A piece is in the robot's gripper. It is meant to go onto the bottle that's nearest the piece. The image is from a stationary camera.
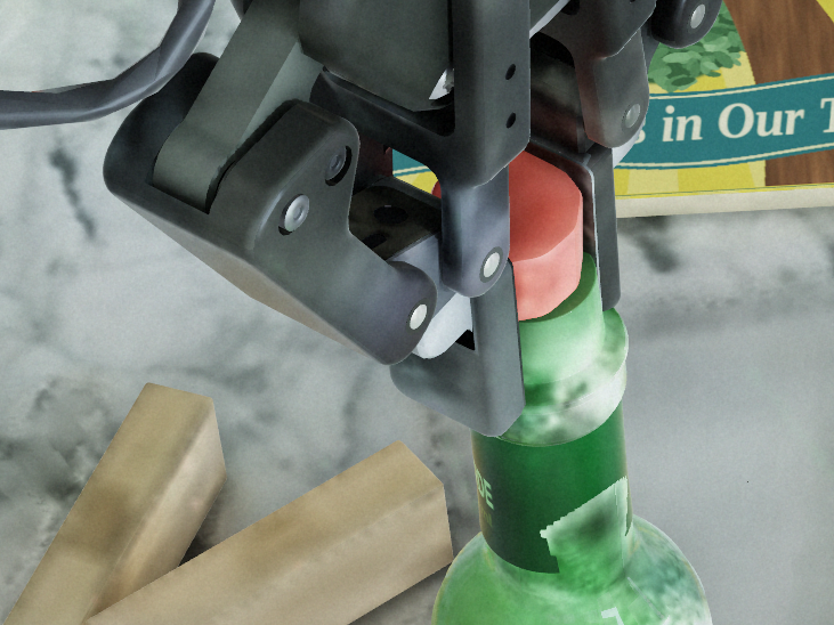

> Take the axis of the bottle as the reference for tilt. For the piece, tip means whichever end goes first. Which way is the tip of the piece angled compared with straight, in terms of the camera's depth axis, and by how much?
Away from the camera, 4°

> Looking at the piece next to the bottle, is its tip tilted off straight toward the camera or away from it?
Its tip is tilted off away from the camera.

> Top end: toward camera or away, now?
toward

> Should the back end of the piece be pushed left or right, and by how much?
Left, 4°

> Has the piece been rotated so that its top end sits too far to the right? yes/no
yes

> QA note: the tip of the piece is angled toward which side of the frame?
Left

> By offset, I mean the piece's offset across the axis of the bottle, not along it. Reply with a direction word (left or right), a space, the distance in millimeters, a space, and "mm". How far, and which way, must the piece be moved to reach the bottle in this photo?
right 3.6 mm
